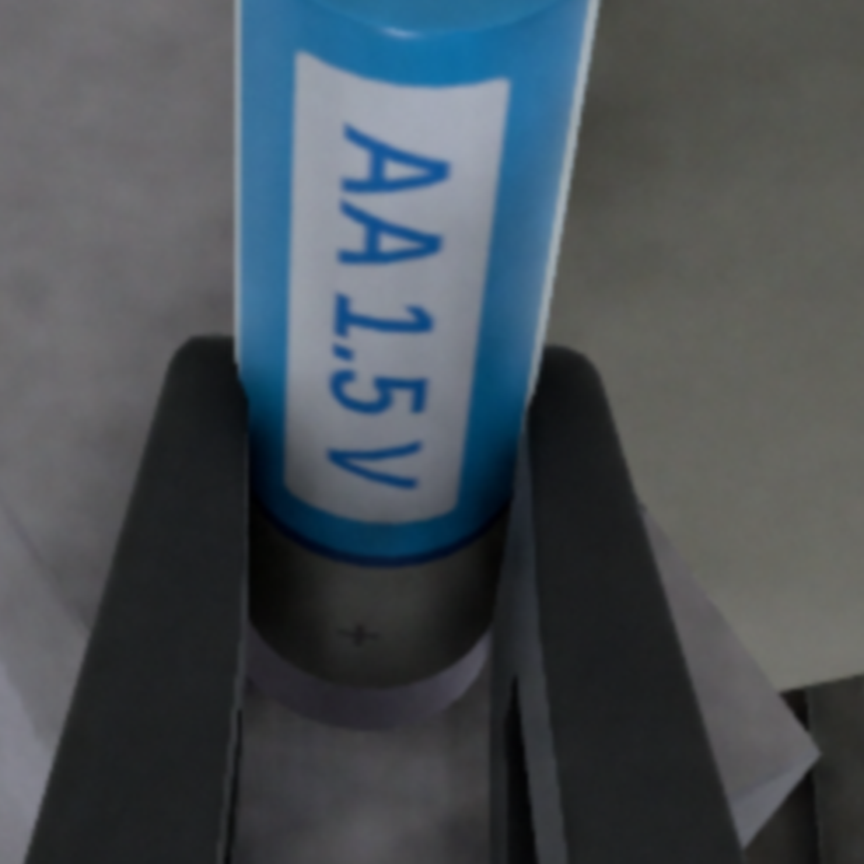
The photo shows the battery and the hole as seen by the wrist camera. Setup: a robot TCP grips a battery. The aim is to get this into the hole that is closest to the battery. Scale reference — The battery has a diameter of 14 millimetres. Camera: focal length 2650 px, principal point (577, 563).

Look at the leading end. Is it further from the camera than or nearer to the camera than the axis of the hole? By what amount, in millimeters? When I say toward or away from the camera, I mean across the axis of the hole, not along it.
nearer, 1.9 mm
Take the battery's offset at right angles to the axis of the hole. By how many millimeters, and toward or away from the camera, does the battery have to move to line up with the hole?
1.9 mm away from the camera.
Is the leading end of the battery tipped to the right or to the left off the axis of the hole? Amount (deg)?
right, 10°
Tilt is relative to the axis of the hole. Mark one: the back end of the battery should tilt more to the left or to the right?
right
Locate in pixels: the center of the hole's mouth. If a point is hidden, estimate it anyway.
(354, 602)
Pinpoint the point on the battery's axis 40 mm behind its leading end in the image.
(410, 76)
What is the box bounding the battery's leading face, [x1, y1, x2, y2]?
[238, 482, 497, 703]
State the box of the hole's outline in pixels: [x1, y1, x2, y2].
[214, 481, 492, 729]
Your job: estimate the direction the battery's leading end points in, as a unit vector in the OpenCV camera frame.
[-0.11, 0.53, 0.84]
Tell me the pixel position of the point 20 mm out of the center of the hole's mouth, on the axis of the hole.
(439, 406)
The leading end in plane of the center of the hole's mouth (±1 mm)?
no
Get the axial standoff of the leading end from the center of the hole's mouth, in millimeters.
4.9 mm
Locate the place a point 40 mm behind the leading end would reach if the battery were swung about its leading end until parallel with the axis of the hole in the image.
(575, 116)
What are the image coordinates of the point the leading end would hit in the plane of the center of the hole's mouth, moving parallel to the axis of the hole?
(350, 633)
